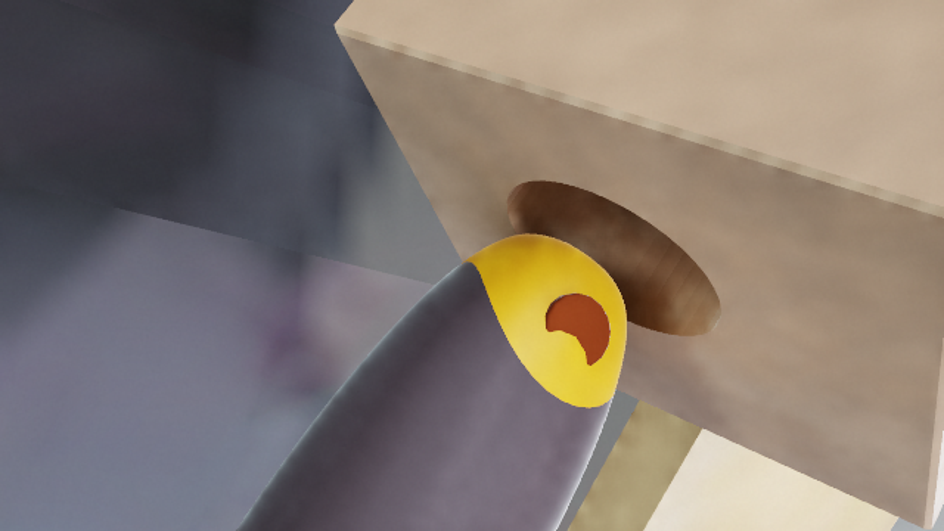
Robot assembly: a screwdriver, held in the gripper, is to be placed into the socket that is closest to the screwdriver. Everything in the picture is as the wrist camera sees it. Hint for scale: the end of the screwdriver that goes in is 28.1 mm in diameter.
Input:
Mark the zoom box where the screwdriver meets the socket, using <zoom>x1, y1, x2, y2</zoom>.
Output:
<zoom>230, 11, 750, 531</zoom>
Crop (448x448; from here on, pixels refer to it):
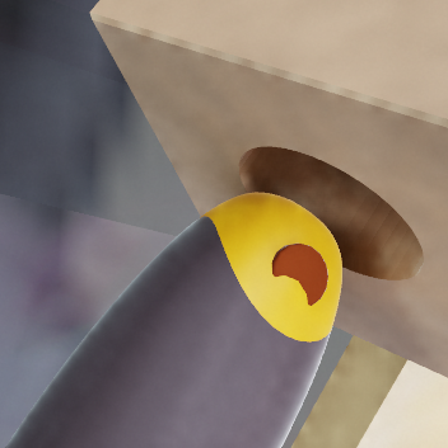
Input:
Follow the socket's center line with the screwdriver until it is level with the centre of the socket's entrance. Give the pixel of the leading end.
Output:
[299, 215]
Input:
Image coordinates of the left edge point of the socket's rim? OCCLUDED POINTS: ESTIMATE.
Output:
[239, 159]
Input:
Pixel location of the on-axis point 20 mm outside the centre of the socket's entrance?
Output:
[250, 335]
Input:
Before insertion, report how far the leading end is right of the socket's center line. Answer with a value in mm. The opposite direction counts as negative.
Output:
-3
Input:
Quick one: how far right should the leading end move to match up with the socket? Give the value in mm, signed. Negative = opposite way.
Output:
+3
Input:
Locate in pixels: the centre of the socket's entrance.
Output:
[327, 216]
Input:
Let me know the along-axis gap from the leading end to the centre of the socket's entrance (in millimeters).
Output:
0
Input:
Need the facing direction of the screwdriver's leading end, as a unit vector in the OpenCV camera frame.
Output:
[0.54, -0.78, 0.32]
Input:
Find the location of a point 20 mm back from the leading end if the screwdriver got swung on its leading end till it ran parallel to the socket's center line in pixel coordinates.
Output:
[222, 331]
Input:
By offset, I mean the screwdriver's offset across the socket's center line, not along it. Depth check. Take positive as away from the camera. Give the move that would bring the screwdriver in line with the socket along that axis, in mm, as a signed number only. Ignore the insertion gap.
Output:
-5
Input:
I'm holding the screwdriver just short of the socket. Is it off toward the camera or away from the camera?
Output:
It's off away from the camera.
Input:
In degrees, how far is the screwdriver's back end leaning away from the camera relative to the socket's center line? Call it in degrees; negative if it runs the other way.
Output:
+0.5
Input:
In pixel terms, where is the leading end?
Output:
[297, 217]
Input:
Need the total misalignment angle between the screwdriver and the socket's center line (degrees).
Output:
0.5
